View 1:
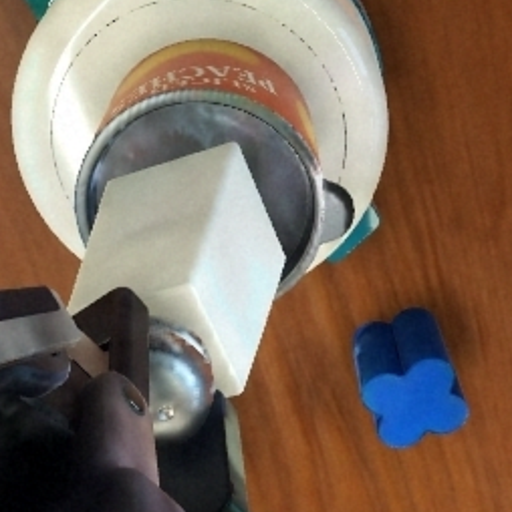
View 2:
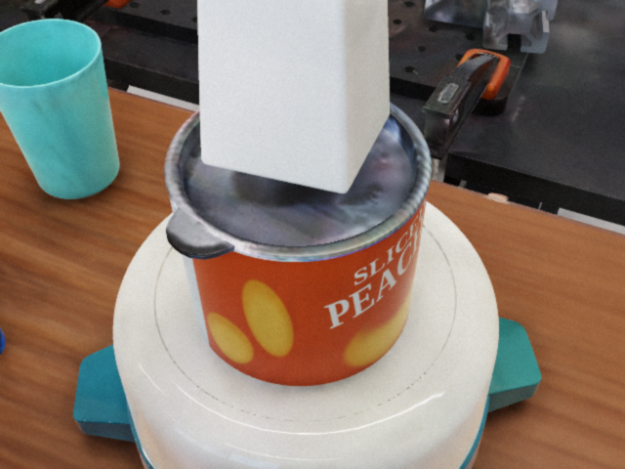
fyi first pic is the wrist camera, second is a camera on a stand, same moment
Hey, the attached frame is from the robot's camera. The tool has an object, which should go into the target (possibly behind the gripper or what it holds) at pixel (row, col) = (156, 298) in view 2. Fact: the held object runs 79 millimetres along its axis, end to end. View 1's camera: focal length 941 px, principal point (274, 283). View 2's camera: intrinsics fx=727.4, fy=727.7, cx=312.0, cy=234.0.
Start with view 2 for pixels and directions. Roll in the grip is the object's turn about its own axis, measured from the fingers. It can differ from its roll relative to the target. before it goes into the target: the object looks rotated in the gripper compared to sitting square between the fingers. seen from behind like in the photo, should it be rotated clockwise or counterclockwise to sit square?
counterclockwise
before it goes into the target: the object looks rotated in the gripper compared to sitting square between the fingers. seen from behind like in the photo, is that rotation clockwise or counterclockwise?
clockwise
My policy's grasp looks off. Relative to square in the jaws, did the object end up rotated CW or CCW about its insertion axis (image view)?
CW
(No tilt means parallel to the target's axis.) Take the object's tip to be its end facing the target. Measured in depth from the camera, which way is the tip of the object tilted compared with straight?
Toward the camera
